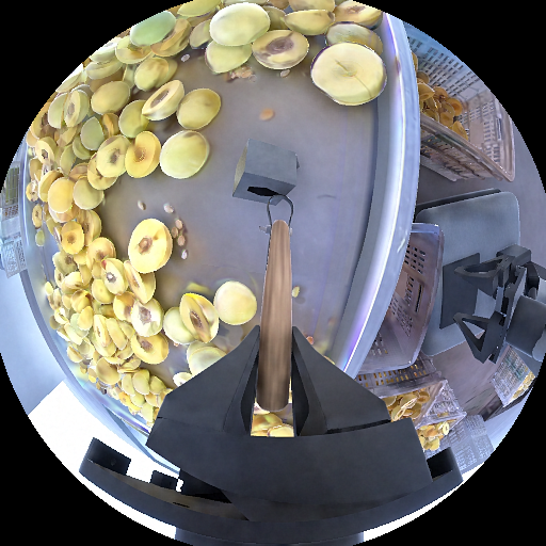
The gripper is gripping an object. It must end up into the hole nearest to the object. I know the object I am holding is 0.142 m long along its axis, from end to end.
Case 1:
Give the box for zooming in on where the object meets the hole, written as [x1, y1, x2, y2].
[200, 160, 340, 300]
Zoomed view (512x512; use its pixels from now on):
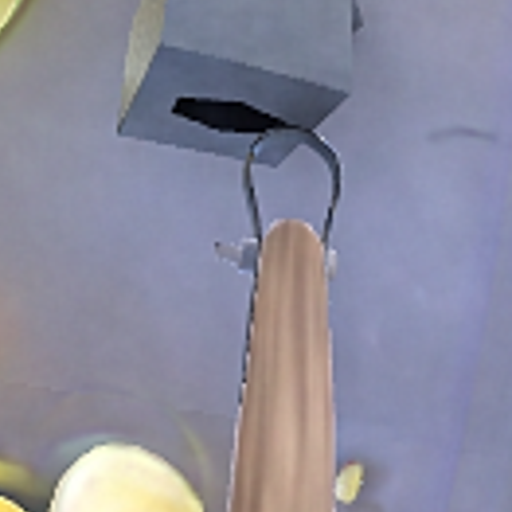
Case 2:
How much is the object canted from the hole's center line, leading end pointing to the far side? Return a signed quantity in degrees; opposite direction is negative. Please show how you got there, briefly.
If it were straight, the object would be seen about 59° from end-on
It's seen about 51° from end-on
Its back end leans 59 - 51 = 8° to the near side, so its leading end points to the far side
So: 8
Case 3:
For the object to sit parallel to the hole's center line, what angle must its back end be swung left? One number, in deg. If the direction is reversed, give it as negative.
-1
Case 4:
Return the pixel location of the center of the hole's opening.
[229, 116]
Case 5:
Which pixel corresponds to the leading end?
[294, 131]
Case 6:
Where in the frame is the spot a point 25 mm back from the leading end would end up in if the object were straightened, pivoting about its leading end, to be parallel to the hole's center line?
[291, 244]
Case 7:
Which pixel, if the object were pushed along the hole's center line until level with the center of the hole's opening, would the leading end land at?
[294, 118]
